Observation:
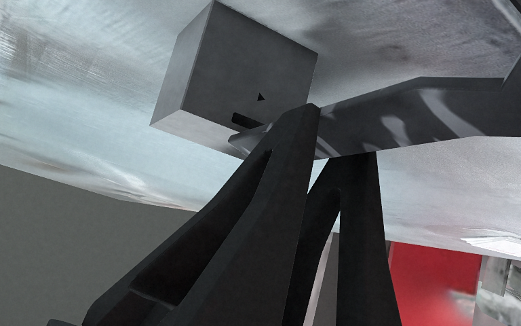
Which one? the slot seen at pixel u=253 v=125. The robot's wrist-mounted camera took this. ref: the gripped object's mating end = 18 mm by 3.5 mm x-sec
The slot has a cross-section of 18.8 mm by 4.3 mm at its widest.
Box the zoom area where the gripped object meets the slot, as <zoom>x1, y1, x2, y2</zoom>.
<zoom>160, 70, 340, 250</zoom>
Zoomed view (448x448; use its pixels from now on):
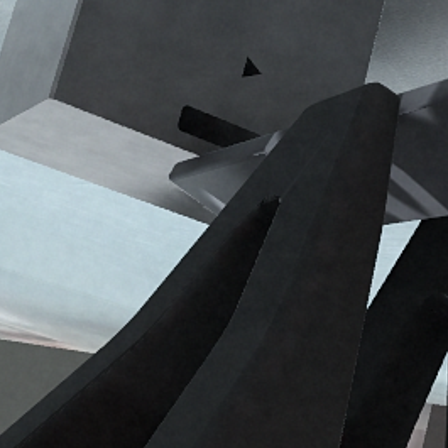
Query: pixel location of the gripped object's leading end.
[218, 204]
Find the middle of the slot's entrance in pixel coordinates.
[232, 137]
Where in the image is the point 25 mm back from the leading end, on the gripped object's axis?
[302, 185]
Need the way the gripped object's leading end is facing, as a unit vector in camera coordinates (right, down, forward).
[-0.46, 0.08, 0.88]
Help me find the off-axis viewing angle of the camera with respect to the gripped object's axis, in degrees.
27
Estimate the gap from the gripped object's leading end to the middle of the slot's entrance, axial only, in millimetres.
5.5
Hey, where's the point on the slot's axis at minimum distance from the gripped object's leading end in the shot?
[248, 132]
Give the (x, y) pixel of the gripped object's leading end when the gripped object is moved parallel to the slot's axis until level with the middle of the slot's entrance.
[202, 207]
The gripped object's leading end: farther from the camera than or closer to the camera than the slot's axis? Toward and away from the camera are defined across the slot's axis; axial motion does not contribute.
closer
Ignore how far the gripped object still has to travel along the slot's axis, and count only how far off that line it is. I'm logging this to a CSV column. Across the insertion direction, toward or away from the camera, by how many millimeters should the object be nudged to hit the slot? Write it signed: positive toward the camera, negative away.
-8.0
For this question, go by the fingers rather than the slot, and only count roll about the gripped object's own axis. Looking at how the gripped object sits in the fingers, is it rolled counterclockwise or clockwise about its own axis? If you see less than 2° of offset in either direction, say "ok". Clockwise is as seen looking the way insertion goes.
clockwise
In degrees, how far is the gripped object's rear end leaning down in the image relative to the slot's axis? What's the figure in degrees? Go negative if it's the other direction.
-1
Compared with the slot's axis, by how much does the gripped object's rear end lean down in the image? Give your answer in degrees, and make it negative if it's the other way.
-1
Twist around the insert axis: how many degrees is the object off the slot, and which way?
16°, clockwise
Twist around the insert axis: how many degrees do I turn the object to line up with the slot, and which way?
16°, counterclockwise
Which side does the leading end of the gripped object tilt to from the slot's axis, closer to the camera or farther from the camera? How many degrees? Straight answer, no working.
0°
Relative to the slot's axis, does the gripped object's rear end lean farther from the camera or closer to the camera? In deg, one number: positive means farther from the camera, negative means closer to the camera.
0
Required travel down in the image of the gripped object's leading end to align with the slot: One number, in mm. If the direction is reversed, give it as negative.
-9.4
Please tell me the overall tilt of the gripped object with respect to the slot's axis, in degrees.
1
